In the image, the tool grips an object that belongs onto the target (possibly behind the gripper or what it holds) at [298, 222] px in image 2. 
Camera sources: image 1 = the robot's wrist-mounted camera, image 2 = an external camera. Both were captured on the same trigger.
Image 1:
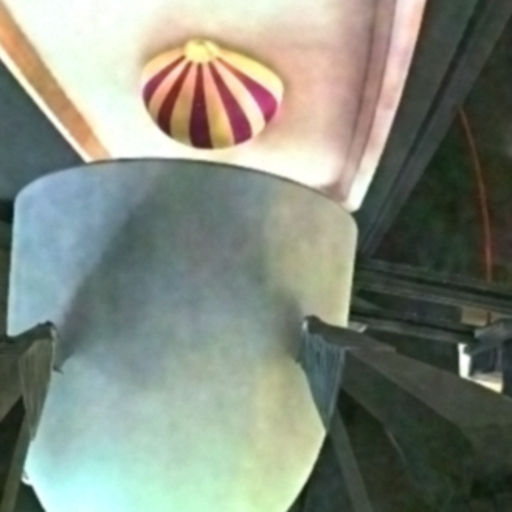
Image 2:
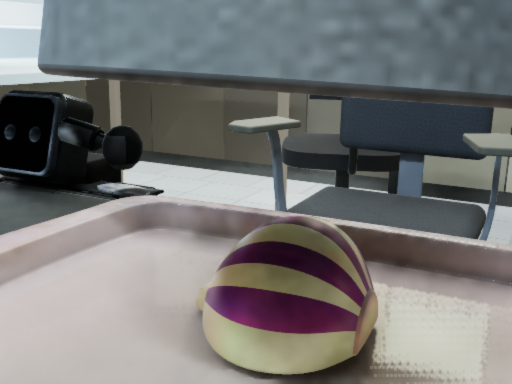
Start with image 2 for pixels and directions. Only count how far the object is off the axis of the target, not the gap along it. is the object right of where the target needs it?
yes
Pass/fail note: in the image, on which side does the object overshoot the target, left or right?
Right
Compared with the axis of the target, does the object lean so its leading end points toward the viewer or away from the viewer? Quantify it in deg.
toward, 4.5 deg
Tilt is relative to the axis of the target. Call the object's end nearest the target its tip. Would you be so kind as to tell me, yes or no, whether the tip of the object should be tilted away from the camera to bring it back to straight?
Yes
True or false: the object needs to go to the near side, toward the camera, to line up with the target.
False
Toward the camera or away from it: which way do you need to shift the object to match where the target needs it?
Away
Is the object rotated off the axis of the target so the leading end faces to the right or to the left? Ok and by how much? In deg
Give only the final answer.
left, 2.4 deg
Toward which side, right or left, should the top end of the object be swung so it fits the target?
left
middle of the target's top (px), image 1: [201, 142]
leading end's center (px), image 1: [185, 223]
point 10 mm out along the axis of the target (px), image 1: [197, 165]
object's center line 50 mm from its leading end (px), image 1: [173, 358]
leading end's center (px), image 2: [308, 95]
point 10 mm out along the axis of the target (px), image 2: [299, 185]
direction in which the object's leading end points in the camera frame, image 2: [-0.07, 0.98, 0.17]
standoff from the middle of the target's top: 33.1 mm
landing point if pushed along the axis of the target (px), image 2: [303, 224]
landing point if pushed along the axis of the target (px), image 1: [199, 144]
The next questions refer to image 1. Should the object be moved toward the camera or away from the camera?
toward the camera
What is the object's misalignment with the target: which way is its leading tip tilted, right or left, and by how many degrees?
Left, 5.1 degrees
